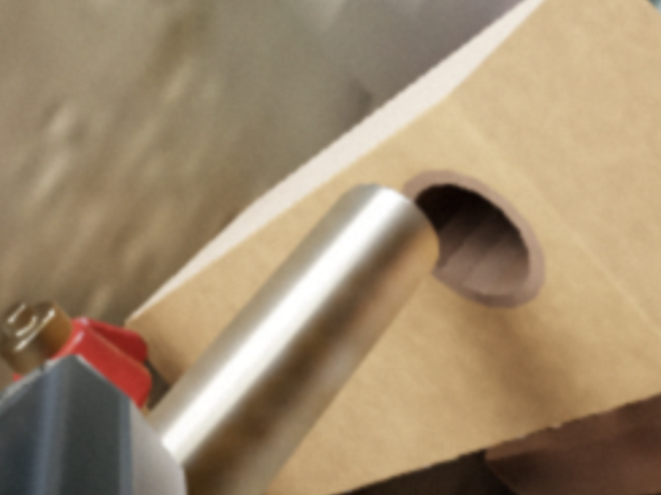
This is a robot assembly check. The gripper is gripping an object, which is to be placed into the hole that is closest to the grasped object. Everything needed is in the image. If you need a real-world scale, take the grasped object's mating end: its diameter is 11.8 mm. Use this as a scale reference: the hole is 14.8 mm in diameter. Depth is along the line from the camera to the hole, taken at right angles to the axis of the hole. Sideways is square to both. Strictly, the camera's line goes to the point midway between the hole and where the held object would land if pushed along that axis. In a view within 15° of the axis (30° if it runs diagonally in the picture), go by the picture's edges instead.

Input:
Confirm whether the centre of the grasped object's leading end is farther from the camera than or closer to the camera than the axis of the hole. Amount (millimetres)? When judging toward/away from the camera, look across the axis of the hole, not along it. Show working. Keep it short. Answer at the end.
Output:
Leading end at (390, 227), hole at (468, 240)
Gap along the axis ≈ 10.1 mm
Pushed straight in, it lands at (439, 174)
Its miss has a component of 29.6 px closer to the camera
Scale that way ≈ 5.85 px/mm
Offset = 29.6 / 5.85 = 5.1 mm
So: closer, 5.1 mm

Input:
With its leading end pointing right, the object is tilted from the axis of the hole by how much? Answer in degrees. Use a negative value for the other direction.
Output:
-3
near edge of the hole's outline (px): (500, 207)
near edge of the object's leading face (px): (413, 199)
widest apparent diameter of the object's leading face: 114 px
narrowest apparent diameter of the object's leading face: 70 px
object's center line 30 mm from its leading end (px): (224, 428)
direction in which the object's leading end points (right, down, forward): [0.59, -0.50, 0.63]
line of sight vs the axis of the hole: 50°
